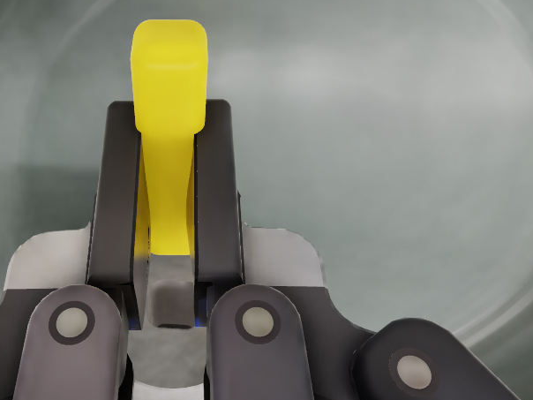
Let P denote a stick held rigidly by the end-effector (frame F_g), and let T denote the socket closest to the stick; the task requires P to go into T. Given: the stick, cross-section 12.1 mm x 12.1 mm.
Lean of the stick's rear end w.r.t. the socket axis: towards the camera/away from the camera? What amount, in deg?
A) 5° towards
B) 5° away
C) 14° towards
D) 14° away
B
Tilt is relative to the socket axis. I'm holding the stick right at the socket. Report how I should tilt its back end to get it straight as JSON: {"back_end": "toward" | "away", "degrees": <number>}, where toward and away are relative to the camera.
{"back_end": "toward", "degrees": 5}
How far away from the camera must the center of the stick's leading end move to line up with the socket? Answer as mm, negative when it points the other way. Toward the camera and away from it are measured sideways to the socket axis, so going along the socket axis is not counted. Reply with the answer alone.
-2.5
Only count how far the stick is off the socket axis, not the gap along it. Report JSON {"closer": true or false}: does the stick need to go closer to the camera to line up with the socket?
{"closer": true}
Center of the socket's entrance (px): (173, 303)
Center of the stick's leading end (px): (172, 238)
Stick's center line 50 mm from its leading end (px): (169, 48)
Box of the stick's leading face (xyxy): [146, 219, 196, 259]
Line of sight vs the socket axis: 25°
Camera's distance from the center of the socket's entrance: 14.2 cm
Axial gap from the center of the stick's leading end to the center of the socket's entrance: 30.0 mm
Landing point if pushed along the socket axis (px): (173, 295)
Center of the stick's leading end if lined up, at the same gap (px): (172, 248)
